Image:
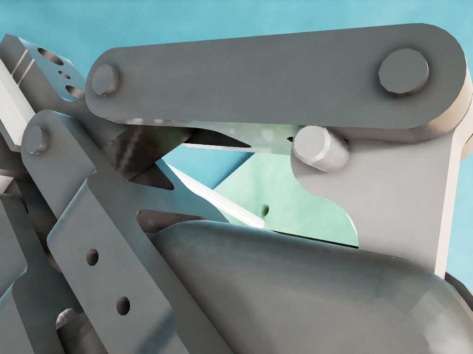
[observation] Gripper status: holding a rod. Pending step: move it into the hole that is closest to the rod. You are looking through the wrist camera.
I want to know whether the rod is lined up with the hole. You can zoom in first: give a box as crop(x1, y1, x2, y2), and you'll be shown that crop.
crop(190, 180, 290, 280)
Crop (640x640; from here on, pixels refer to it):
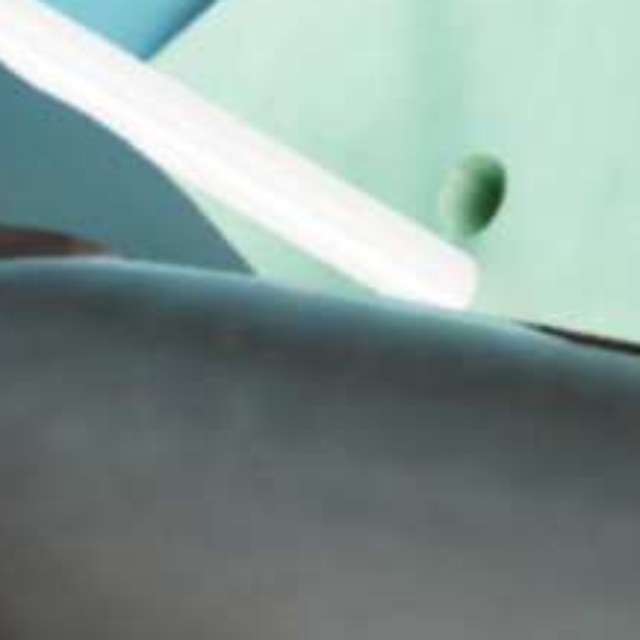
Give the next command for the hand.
Tilt the rod's back end 3° toward the bottom of the picture and 7° nearer to the camera, pivoting on its leading end. Shift the rod 5.3 mm toward the top of the picture and 3.0 mm further from the camera. Then push it straight in.
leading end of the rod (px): (456, 293)
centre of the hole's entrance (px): (471, 196)
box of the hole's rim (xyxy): [437, 153, 505, 239]
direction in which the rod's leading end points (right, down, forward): [0.74, 0.47, 0.48]
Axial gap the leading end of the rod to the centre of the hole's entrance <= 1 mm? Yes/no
yes
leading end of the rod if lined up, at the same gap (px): (467, 194)
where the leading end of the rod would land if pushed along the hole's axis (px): (459, 294)
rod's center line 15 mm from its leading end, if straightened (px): (270, 198)
